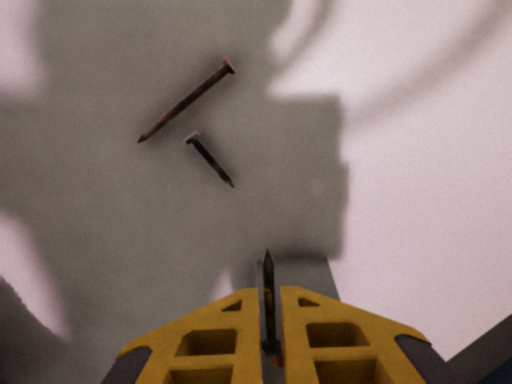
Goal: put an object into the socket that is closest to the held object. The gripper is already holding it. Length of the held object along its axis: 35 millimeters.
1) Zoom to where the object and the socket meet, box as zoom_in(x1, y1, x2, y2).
zoom_in(200, 214, 370, 384)
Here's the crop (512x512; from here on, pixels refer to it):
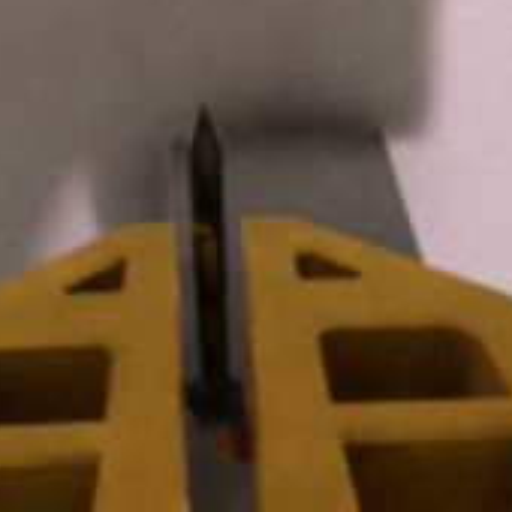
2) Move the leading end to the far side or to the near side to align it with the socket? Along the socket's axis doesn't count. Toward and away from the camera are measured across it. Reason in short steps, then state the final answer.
Leading end at (215, 407), socket at (245, 432)
Gap along the axis ≈ 5.6 mm
Pushed straight in, it lands at (218, 450)
Its miss has a component of 16.4 px to the near side
Scale that way ≈ 8.68 px/mm
Offset = 16.4 / 8.68 = 1.9 mm
So: far side
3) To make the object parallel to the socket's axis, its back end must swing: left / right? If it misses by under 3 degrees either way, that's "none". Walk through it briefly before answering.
Leading end at (215, 407)
30 mm back along its center line: (205, 152)
If it were straight, that would be at (197, 145)
The difference has a component of 7.7 px right
At about 12.06 px/mm, that's 7.7 / 12.06 = 0.6 mm
Its back end leans asin(0.6 / 30) = 1° that way, so its leading end points left
So: none
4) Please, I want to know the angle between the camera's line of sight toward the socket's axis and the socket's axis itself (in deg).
41 degrees
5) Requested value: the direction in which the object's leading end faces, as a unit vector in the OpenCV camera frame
[0.05, 0.90, 0.44]
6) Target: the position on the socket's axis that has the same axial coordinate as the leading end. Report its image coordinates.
(242, 390)
